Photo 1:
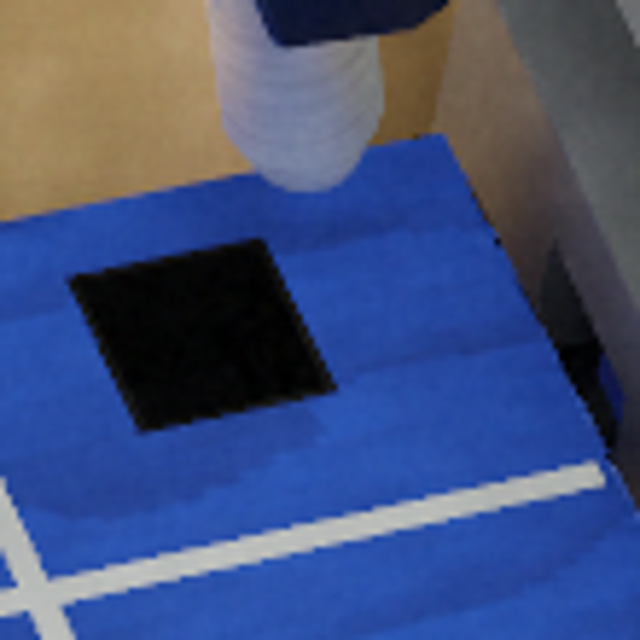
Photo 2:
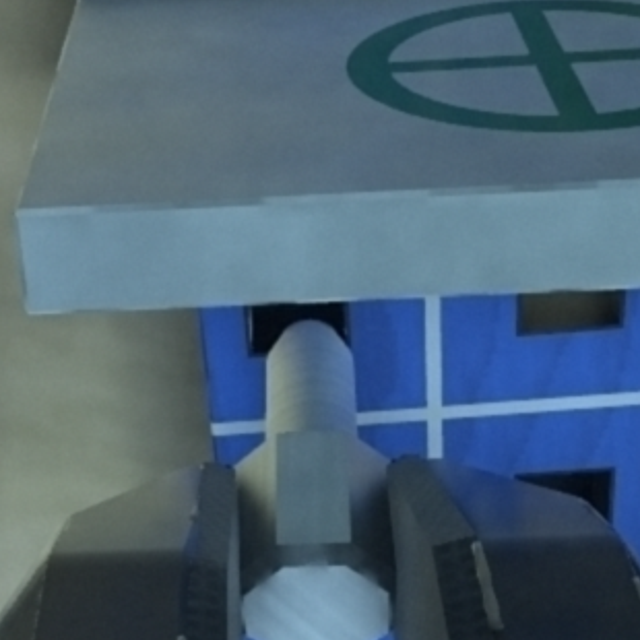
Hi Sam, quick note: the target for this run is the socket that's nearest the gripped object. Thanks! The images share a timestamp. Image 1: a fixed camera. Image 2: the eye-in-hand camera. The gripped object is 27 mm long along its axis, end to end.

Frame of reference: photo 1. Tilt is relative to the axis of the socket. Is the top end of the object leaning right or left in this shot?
Left.
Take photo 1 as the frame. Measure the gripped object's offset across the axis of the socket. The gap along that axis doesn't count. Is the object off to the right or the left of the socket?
It's off to the right.
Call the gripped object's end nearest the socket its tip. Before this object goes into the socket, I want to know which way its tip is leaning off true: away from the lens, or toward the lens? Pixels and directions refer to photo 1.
Away from the lens
